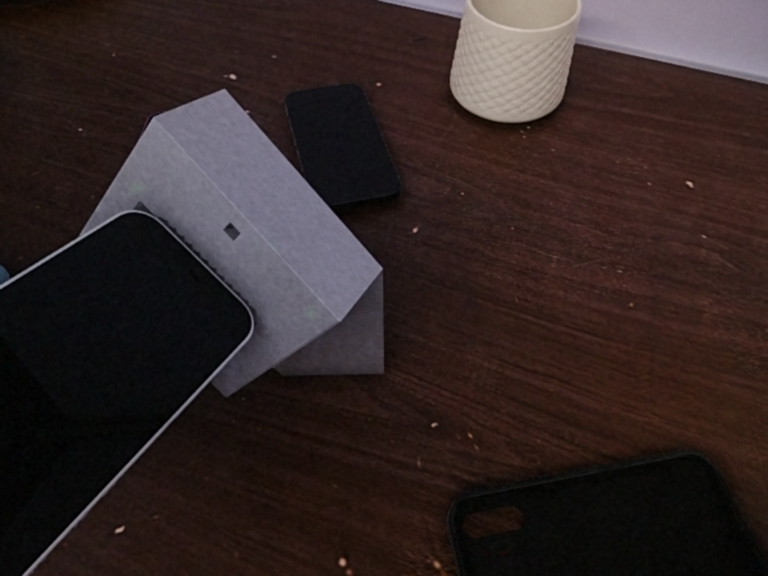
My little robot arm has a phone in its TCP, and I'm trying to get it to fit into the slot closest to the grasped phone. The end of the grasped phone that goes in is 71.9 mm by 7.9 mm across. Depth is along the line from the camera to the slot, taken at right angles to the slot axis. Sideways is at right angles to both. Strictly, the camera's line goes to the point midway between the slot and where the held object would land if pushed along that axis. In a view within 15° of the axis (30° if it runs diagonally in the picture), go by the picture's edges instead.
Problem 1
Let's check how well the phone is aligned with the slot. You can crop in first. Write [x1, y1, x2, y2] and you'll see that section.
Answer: [0, 10, 410, 420]
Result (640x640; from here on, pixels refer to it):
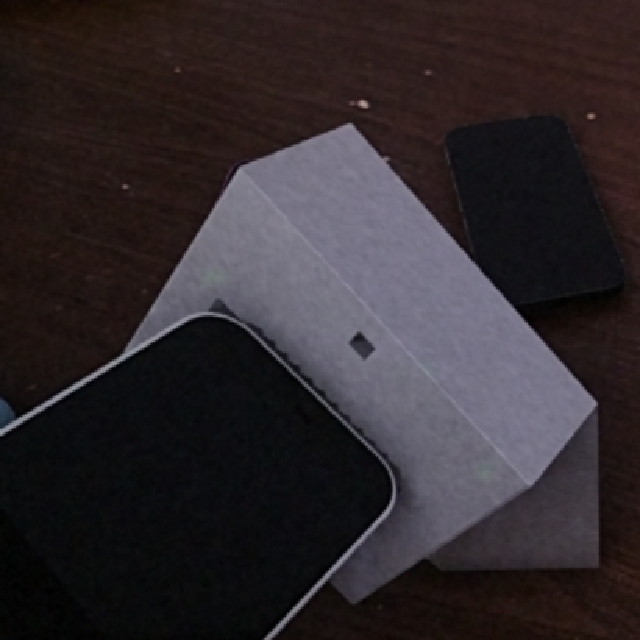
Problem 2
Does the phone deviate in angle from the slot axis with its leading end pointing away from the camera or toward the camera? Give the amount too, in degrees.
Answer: Toward, 3°
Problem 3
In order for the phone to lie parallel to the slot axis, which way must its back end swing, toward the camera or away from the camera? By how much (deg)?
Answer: Toward, 3°
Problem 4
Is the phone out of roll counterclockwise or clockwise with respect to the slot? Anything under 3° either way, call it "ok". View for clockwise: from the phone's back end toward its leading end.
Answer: ok
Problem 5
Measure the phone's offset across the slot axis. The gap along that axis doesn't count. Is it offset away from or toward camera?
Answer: Toward
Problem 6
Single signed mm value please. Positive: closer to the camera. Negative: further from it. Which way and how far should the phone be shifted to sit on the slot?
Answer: -7.4
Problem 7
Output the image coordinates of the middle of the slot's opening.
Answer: (306,403)
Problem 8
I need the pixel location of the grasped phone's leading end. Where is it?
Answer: (314,400)
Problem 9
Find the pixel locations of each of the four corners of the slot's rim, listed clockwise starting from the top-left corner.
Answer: (218,296), (403,492), (388,503), (206,313)
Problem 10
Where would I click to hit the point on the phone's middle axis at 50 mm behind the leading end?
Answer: (174,514)
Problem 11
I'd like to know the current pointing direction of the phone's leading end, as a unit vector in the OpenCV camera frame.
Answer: [0.41, -0.55, 0.72]
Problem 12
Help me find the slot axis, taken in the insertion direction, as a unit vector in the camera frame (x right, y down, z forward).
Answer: [0.39, -0.51, 0.77]
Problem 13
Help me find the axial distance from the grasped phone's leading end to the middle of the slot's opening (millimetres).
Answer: 3.0 mm
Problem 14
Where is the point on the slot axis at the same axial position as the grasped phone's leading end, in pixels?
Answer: (299,409)
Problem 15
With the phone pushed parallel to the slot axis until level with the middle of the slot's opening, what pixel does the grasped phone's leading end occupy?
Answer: (321,394)
